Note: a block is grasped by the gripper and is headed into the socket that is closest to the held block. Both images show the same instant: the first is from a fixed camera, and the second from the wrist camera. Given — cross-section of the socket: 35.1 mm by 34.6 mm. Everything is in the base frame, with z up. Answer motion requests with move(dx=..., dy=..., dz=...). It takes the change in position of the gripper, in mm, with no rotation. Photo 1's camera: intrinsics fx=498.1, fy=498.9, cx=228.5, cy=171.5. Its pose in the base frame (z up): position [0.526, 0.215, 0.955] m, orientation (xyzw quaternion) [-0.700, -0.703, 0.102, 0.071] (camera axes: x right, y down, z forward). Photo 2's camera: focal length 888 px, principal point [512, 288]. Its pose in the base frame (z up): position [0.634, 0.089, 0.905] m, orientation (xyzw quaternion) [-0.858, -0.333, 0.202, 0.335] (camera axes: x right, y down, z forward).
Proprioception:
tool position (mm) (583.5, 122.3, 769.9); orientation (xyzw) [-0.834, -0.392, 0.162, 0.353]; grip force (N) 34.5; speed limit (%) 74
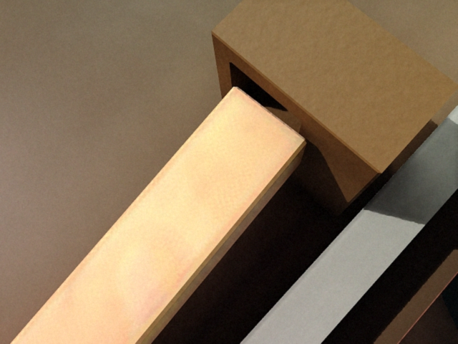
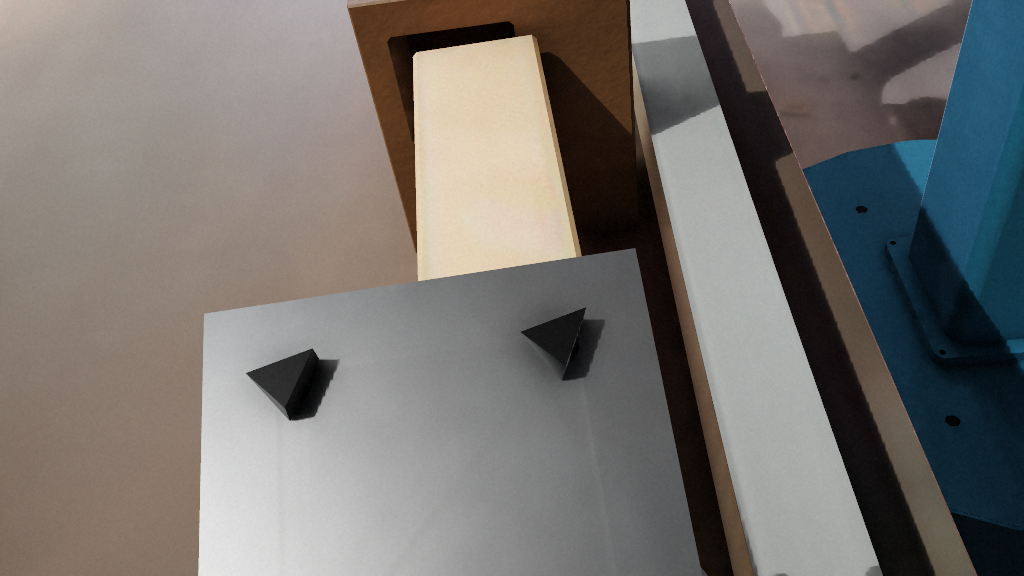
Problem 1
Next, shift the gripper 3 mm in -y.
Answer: move(dx=0.0, dy=-3.0, dz=0.0)
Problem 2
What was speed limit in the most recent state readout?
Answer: 74%
